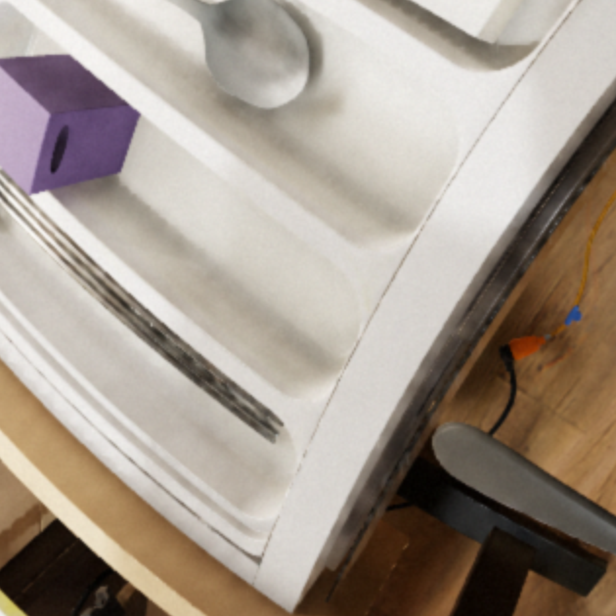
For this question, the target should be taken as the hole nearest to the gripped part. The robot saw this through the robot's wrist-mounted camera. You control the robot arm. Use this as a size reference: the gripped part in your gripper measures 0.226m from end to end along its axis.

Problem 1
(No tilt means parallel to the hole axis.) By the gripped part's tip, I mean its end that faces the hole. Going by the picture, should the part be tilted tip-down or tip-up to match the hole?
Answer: tip-up
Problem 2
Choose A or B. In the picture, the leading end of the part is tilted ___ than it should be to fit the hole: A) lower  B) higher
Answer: A
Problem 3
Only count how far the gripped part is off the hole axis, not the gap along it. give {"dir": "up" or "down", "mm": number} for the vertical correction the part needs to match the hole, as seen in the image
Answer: {"dir": "down", "mm": 3}
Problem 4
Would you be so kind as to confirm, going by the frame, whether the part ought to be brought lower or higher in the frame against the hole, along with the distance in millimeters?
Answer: Lower, 3 mm
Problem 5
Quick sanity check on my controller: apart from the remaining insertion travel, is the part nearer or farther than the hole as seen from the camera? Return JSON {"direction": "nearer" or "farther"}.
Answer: {"direction": "nearer"}
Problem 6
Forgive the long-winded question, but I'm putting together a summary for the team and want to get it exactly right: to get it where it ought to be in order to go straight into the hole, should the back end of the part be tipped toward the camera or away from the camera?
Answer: Away
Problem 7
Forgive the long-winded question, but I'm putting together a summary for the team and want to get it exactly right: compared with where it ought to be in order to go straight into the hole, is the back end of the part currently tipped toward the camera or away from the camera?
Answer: Toward
